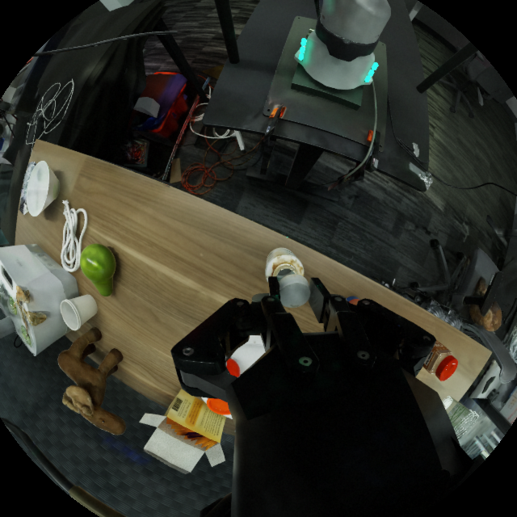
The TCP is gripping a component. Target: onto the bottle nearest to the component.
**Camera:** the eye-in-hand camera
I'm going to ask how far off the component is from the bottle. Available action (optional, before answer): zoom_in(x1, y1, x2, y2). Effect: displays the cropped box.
zoom_in(250, 230, 350, 330)
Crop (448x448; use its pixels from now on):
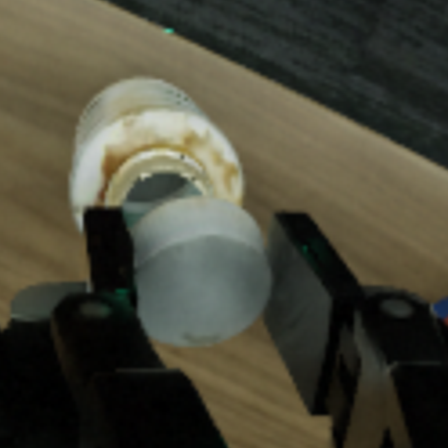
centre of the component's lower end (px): (191, 254)
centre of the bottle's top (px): (164, 215)
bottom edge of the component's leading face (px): (184, 309)
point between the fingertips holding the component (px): (190, 256)
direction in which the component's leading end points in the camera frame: [-0.02, -0.51, 0.86]
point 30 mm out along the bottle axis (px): (175, 254)
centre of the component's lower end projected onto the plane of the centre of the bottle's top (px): (177, 212)
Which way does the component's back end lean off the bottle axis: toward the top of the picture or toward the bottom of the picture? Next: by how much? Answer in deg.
22 deg down
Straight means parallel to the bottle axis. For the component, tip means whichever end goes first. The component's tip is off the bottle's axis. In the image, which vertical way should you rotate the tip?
Down
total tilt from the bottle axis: 22 deg
